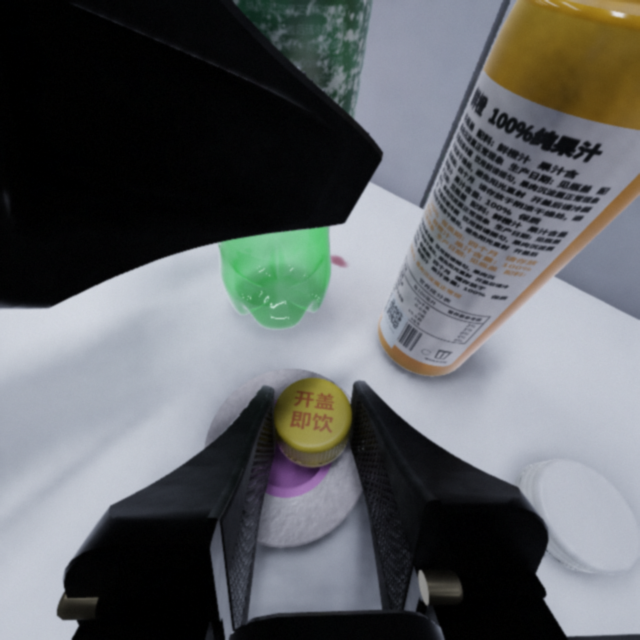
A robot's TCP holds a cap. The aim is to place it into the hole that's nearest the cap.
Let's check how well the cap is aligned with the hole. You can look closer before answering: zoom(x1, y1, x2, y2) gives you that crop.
zoom(200, 380, 430, 610)
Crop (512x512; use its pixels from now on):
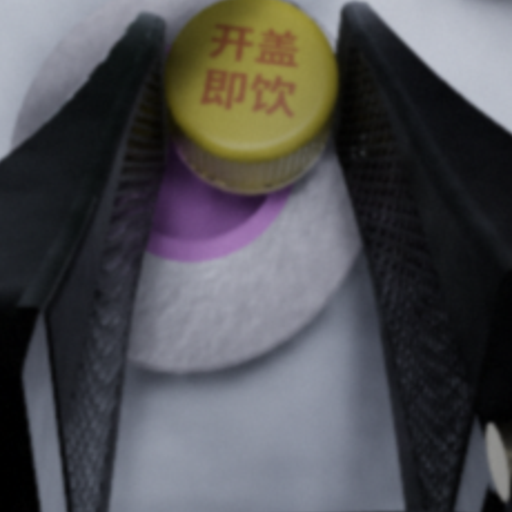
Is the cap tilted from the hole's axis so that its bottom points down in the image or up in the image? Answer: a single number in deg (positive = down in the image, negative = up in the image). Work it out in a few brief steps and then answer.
Bottom at [250, 107]
10 mm back along its center line: [251, 84]
If it were straight, that would be at [253, 91]
The difference has a component of 7.2 px up in the image
At about 5.78 px/mm, that's 7.2 / 5.78 = 1.2 mm
Its top leans asin(1.2 / 10) = 7° that way, so its bottom points down in the image
Final answer: +7
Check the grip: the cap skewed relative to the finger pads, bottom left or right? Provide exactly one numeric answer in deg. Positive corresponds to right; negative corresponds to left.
+1
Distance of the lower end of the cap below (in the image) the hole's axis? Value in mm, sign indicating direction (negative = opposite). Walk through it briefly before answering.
Bottom at [250, 107], hole at [197, 140]
Gap along the axis ≈ 4.8 mm
Pushed straight in, it lands at [248, 113]
Its miss has a component of 28.0 px up in the image
Scale that way ≈ 5.5 px/mm
Offset = 28.0 / 5.5 = 5.1 mm
Final answer: -5.1
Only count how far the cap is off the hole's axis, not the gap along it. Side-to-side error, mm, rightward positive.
9.7 mm
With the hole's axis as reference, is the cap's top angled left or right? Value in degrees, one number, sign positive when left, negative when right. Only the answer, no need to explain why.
+2
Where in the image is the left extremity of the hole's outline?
[109, 139]
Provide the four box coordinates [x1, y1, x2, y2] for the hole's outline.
[109, 55, 283, 240]
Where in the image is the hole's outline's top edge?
[202, 55]
